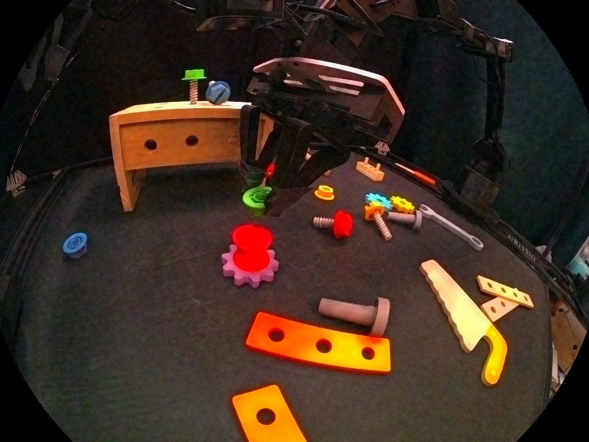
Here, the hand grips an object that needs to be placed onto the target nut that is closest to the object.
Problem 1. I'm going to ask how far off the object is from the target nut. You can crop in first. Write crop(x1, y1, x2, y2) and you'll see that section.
crop(220, 170, 320, 270)
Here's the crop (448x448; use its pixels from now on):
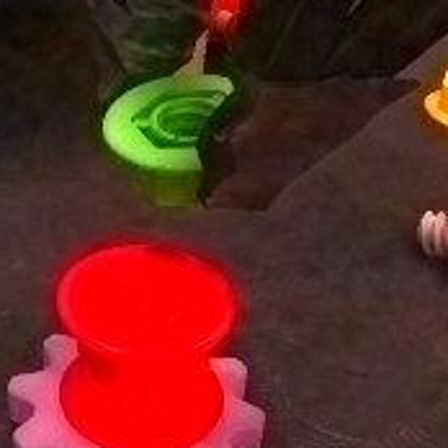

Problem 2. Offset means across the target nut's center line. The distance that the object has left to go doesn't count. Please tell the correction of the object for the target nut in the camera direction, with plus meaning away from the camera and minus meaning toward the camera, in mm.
-21 mm

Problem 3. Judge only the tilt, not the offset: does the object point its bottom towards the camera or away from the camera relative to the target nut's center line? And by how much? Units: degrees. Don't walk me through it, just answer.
5° away

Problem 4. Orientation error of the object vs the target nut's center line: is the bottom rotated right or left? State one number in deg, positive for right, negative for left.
8

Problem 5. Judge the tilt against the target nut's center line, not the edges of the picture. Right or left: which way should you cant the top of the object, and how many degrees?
Right, 8 degrees
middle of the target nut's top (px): x=146, y=296
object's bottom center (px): x=193, y=169
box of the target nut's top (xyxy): [57, 243, 236, 356]
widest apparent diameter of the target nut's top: 180 px
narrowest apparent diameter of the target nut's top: 112 px
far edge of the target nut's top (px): x=152, y=243
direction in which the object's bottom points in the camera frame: [-0.05, 0.78, 0.63]
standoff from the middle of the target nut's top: 17 mm
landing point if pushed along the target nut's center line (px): x=185, y=238
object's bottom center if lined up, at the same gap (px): x=152, y=224
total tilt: 9°
